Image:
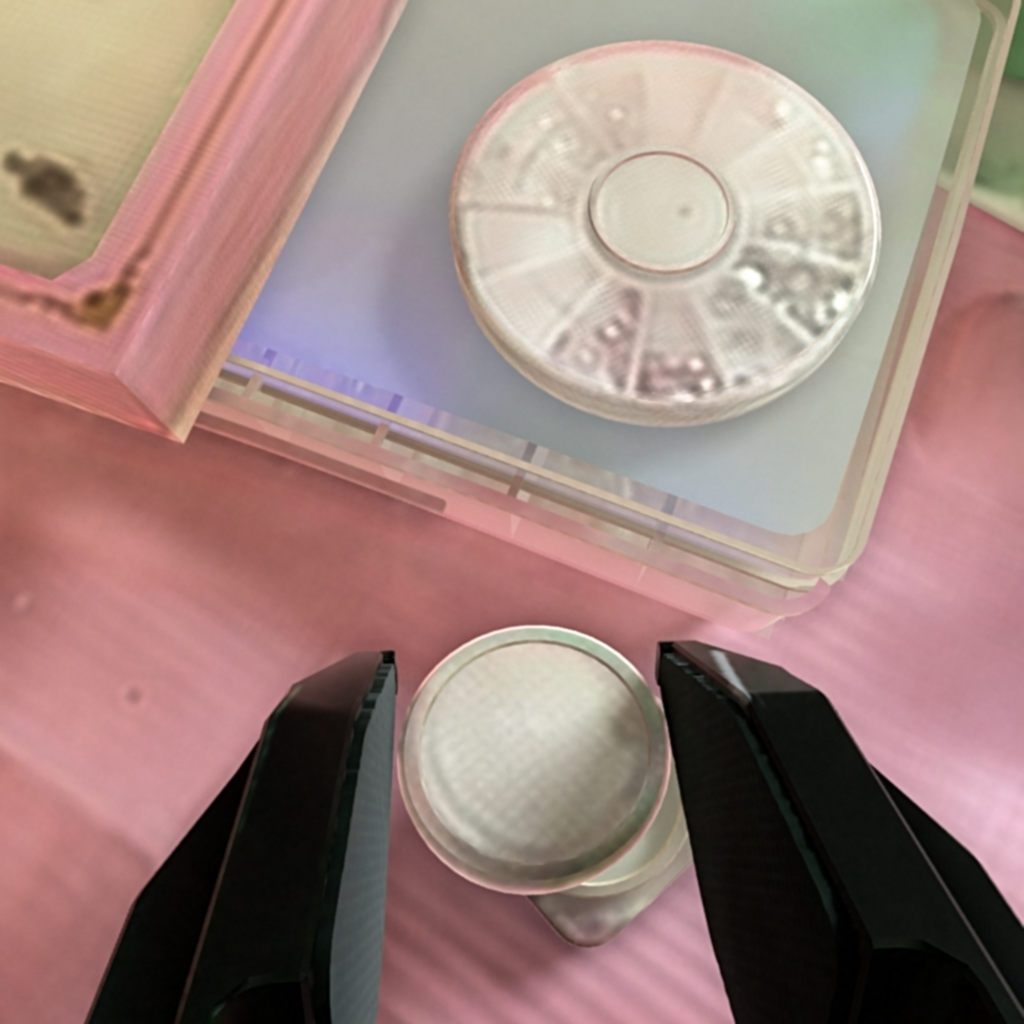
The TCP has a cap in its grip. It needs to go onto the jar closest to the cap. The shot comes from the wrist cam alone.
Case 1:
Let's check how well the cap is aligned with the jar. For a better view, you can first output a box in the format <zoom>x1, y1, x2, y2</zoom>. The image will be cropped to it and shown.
<zoom>270, 404, 890, 1024</zoom>
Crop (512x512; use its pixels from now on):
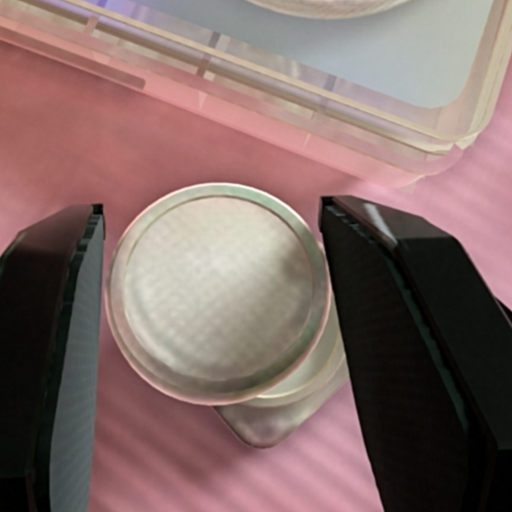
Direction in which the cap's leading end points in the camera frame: [-0.04, 0.51, 0.86]
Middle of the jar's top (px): (268, 320)

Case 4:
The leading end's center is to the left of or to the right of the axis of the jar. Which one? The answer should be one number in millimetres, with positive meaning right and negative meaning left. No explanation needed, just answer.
-8.0

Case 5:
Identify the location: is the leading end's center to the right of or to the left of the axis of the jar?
Left

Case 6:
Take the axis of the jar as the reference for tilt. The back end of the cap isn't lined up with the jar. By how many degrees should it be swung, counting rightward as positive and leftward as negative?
-4°

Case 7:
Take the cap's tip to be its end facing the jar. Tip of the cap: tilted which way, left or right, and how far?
4° to the left
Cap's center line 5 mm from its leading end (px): (219, 285)

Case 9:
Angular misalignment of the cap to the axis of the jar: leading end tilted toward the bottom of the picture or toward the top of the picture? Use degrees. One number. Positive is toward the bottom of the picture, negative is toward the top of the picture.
13
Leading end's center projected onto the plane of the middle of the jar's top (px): (216, 296)
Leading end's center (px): (216, 294)
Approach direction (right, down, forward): [0.02, 0.30, 0.95]

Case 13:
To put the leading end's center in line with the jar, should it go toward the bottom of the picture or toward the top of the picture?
Down

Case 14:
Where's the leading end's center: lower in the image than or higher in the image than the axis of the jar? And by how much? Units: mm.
Higher, 3.6 mm
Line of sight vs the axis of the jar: 4°

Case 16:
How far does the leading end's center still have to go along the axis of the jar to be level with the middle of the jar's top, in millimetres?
Hard to tell from nearly end-on: probably 1 to 14 mm. A side view would help.
